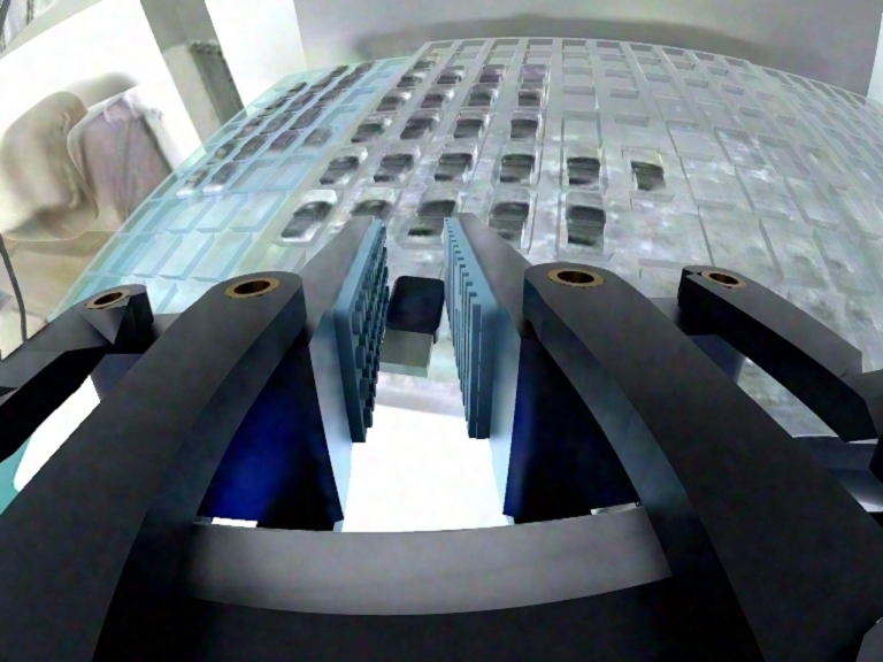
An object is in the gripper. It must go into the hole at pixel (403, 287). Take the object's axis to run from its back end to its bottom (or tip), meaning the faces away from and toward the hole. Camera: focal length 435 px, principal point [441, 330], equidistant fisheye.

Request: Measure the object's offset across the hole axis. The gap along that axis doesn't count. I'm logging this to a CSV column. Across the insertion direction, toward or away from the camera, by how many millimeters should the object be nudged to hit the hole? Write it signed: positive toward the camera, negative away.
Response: -23
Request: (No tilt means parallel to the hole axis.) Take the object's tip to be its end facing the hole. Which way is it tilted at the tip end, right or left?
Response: left
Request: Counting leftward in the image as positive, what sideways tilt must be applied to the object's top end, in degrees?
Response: 9°
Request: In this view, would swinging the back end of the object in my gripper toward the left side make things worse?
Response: No
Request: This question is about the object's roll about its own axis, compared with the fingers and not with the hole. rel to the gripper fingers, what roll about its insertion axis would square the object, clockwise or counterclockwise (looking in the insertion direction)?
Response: counterclockwise
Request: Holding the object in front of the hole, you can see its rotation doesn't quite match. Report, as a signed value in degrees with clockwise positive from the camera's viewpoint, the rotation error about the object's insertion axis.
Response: -5 degrees
